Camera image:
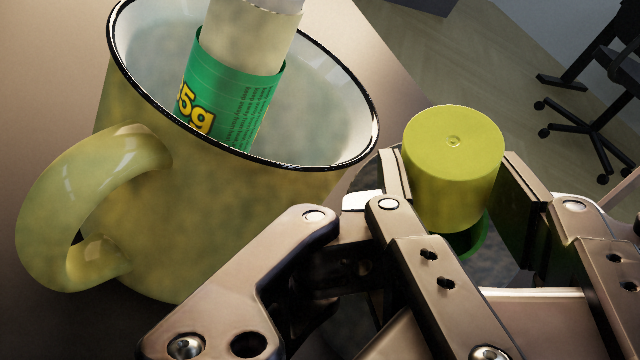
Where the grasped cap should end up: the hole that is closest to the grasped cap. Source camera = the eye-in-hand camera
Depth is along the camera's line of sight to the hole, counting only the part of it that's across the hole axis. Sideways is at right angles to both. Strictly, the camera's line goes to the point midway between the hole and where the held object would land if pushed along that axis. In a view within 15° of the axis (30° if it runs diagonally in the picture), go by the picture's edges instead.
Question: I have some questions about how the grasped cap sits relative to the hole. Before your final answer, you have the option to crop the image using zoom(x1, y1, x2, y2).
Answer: zoom(330, 130, 510, 310)
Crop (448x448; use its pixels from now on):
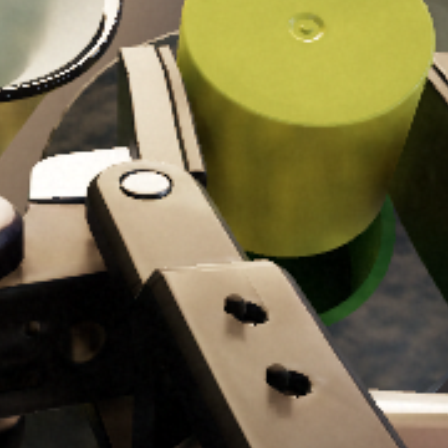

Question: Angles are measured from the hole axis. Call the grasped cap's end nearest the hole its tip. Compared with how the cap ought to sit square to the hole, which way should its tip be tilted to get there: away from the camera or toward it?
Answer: Away from the camera

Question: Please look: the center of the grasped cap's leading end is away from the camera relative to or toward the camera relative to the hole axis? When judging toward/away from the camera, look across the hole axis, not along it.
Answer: Away

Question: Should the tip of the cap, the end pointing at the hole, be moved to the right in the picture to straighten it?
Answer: No

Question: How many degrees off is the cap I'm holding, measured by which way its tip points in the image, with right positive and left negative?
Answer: 6°
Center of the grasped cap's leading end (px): (276, 162)
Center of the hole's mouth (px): (263, 212)
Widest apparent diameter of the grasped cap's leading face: 225 px
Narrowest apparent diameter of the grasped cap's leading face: 178 px
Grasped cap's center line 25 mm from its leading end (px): (301, 48)
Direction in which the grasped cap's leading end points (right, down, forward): [0.06, 0.58, 0.81]
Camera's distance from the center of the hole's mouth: 19.2 cm
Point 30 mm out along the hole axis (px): (309, 106)
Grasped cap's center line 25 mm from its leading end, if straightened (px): (316, 66)
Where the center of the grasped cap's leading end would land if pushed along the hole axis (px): (262, 197)
